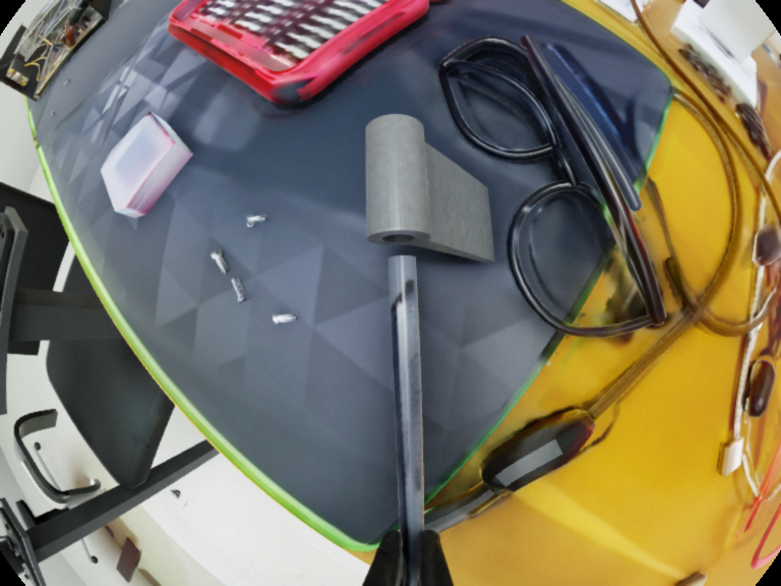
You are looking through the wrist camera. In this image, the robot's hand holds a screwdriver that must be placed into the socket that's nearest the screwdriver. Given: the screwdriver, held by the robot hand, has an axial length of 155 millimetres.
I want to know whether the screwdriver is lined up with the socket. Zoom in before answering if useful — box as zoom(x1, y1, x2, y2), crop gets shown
zoom(320, 180, 500, 360)
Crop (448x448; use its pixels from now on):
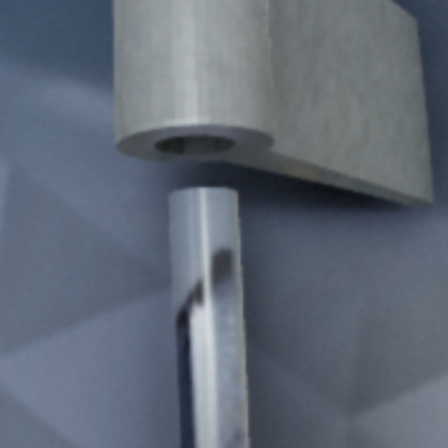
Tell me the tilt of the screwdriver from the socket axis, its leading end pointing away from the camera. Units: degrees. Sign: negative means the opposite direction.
0
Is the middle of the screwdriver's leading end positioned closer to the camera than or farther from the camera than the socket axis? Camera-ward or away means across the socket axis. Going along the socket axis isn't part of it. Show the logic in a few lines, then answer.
Leading end at x=202, y=193, socket at x=195, y=145
Gap along the axis ≈ 3.6 mm
Pushed straight in, it lands at x=201, y=160
Its miss has a component of 15.2 px farther from the camera
Scale that way ≈ 2.27 px/mm
Offset = 15.2 / 2.27 = 6.7 mm
Final answer: Farther
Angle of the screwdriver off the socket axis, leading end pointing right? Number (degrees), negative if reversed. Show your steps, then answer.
Leading end at x=202, y=193
20 mm back along its center line: x=211, y=386
If it were straight, that would be at x=208, y=386
The difference has a component of 3.0 px right
At about 9.74 px/mm, that's 3.0 / 9.74 = 0.3 mm
Its rear end leans asin(0.3 / 20) = 1° that way, so its leading end points left
Final answer: -1
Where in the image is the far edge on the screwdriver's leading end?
x=202, y=199
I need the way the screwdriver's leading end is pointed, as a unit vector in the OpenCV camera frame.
[-0.04, -1.00, 0.08]
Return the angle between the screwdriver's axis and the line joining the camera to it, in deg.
79
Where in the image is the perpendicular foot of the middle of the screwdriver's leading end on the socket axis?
x=196, y=181
